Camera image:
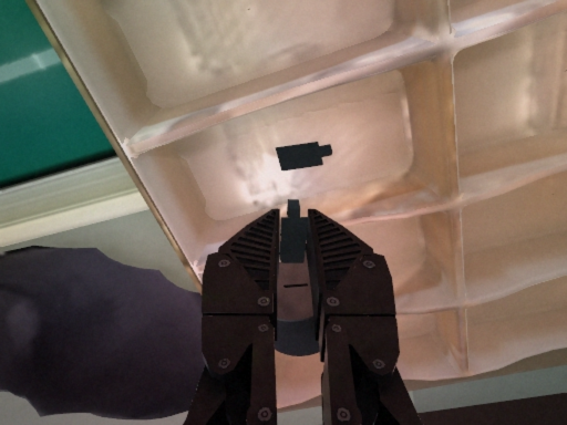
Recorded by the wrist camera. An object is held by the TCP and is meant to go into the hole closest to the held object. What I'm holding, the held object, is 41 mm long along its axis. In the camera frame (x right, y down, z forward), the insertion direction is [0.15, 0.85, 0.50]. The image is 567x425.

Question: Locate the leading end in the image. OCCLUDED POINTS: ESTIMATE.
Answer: (292, 263)
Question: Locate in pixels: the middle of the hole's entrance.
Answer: (295, 285)
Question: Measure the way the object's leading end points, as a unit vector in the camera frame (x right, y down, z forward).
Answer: [-0.02, 0.85, 0.52]
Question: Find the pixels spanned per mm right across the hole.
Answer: 1.7
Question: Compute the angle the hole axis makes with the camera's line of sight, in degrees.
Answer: 47°
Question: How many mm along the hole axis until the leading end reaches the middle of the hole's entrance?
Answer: 17.0 mm
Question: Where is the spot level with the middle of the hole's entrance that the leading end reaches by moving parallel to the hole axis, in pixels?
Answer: (295, 285)
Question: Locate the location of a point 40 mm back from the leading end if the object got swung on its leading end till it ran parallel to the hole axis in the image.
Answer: (281, 203)
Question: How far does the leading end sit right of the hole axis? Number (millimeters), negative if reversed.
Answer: 0.1
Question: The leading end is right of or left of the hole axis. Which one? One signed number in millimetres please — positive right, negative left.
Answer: 0.1
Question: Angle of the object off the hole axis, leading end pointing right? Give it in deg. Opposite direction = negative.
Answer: -10
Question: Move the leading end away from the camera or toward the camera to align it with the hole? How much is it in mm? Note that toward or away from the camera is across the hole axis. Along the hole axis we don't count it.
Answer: Toward, 0.2 mm
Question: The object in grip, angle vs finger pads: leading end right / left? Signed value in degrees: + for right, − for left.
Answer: -1
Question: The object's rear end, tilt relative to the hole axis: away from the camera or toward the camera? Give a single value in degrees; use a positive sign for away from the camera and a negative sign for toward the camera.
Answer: -2
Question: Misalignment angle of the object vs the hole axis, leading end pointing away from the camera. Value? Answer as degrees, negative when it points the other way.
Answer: 2
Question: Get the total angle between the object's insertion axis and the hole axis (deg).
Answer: 10°
